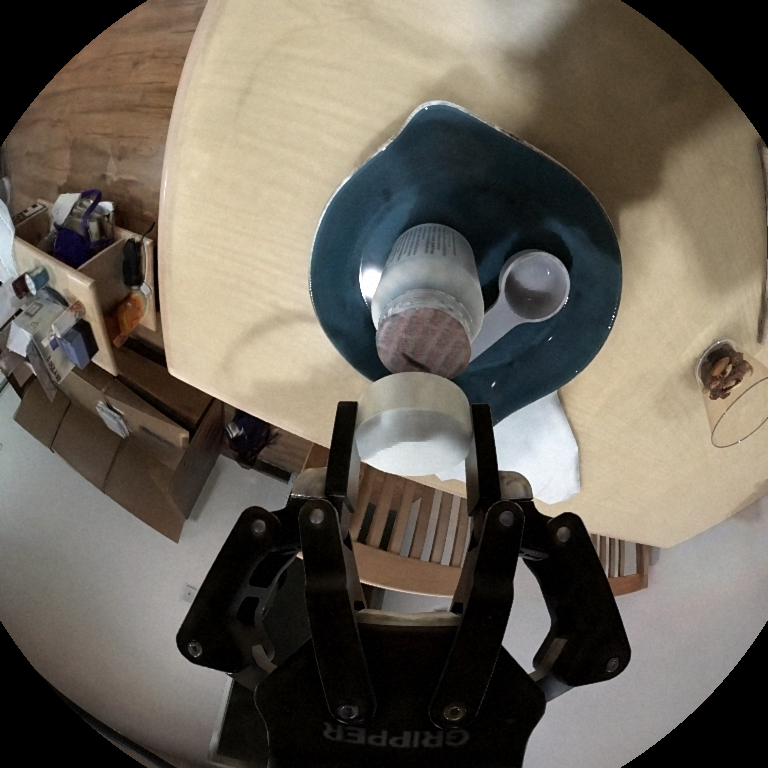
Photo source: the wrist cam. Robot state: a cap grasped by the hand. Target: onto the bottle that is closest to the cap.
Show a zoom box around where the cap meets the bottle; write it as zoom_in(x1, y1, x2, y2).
zoom_in(300, 300, 510, 510)
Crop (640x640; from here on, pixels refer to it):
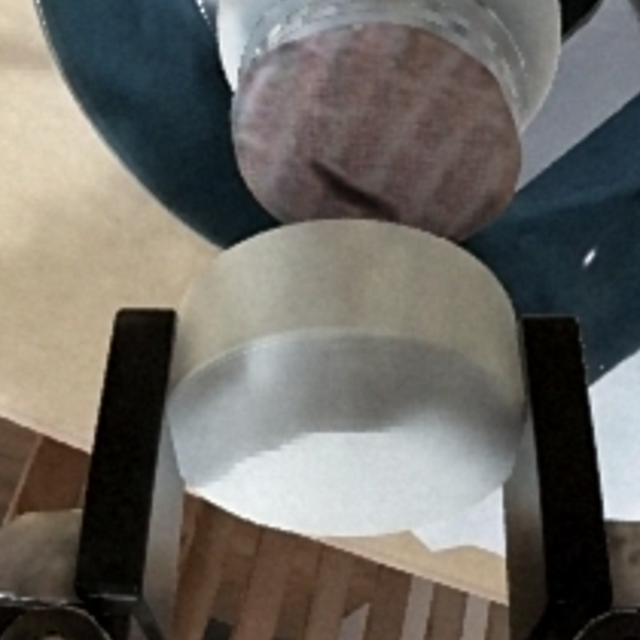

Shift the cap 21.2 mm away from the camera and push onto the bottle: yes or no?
No. That move goes the wrong way. Tilt the cap's rear end 6° left, pivoting on its leading end. Shift the cap 21.2 mm towards the camera. Then push it straight on.

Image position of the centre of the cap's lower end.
[346, 343]

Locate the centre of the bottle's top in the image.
[377, 149]

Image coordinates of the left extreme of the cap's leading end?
[176, 332]

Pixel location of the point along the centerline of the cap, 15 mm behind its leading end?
[344, 439]

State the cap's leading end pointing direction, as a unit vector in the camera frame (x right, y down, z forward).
[0.07, -0.70, 0.71]

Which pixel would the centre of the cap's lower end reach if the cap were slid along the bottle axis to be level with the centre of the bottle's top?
[356, 267]

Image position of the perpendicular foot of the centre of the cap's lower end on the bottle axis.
[368, 225]

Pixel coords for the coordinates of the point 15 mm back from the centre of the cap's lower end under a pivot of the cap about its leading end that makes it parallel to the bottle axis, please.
[332, 438]
